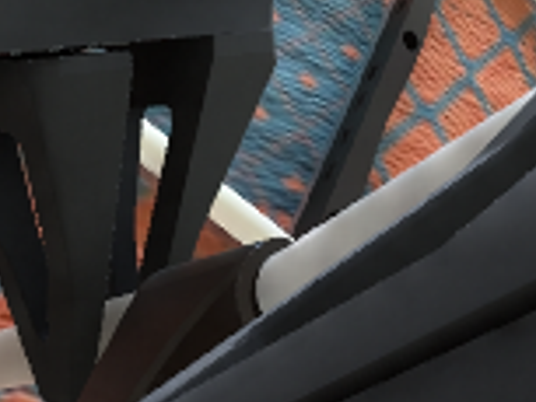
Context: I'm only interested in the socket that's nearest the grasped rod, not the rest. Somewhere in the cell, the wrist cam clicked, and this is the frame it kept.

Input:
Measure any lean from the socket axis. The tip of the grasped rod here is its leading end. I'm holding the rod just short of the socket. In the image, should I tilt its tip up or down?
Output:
Up
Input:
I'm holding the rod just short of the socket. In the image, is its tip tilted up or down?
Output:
Down
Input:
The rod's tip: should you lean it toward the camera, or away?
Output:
toward
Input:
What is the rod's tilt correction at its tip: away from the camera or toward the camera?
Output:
The tip needs 7° toward the camera.
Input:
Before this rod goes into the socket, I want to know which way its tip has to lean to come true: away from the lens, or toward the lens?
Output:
Toward the lens
